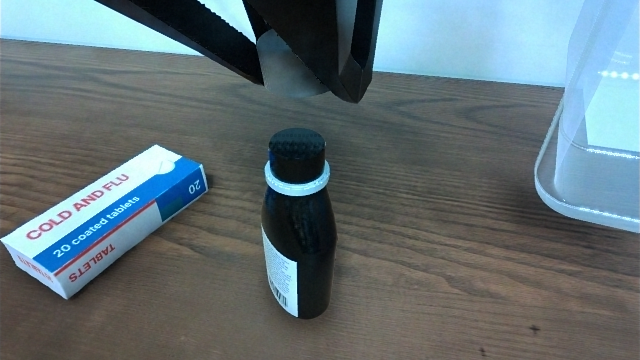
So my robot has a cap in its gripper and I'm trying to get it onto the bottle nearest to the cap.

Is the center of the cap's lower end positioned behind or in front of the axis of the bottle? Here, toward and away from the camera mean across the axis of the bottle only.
in front
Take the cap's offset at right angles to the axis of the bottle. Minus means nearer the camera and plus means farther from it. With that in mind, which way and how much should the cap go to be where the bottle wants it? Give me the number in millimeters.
+4.9 mm
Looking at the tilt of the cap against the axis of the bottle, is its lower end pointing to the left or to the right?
right
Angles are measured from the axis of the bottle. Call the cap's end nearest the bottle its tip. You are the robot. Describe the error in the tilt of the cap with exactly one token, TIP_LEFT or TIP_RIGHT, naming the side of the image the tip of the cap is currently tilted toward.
TIP_RIGHT
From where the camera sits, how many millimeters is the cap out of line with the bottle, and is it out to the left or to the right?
3.4 mm, to the right
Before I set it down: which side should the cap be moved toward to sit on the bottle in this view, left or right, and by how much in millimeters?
Left, 3.4 millimeters
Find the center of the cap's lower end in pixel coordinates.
x=305, y=77
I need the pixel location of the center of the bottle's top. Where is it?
x=297, y=142
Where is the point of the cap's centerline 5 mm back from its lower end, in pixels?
x=303, y=64
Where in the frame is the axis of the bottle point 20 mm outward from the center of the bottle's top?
x=296, y=99
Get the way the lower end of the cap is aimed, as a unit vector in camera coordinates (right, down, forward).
[0.11, 0.74, 0.66]
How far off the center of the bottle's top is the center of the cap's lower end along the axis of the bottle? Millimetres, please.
31.4 mm
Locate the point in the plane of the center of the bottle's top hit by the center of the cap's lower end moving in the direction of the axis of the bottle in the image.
x=305, y=148
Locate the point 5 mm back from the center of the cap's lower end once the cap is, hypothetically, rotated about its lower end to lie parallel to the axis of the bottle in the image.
x=305, y=64
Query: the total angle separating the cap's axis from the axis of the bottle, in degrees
9°
